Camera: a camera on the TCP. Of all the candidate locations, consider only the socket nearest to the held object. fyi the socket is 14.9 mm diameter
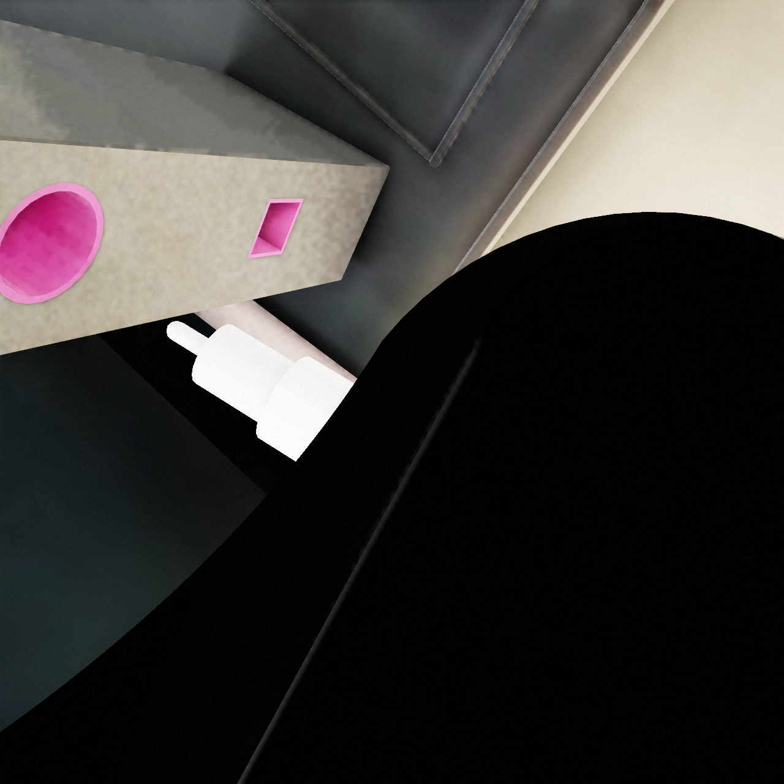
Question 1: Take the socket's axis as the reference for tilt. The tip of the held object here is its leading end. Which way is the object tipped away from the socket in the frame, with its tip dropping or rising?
dropping
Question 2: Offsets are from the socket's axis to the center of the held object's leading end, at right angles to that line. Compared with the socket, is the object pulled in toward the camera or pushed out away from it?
Pushed out
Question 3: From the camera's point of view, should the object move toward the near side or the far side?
Toward the near side.
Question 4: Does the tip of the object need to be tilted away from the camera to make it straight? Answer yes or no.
yes
